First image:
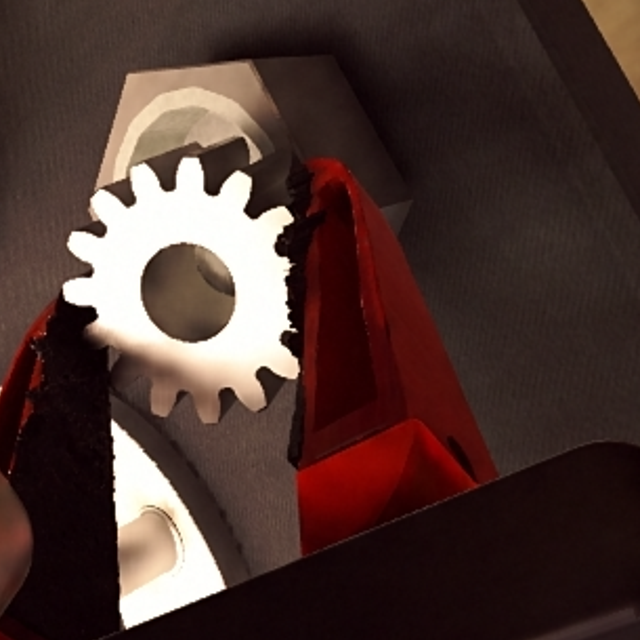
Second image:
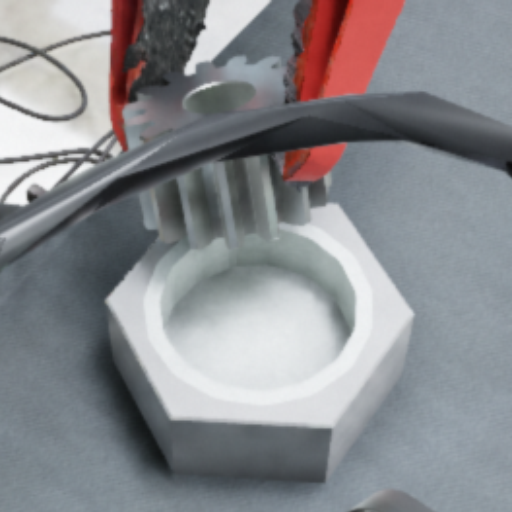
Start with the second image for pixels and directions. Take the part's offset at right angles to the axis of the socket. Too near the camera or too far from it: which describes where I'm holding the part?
Too far from it.
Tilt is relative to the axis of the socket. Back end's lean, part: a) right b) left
b
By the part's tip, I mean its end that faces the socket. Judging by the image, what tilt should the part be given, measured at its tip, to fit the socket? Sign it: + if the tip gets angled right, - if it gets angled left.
-9°
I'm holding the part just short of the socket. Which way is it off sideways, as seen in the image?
Left.
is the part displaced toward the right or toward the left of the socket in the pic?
toward the left
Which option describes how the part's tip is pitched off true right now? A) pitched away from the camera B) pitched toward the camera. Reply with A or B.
B
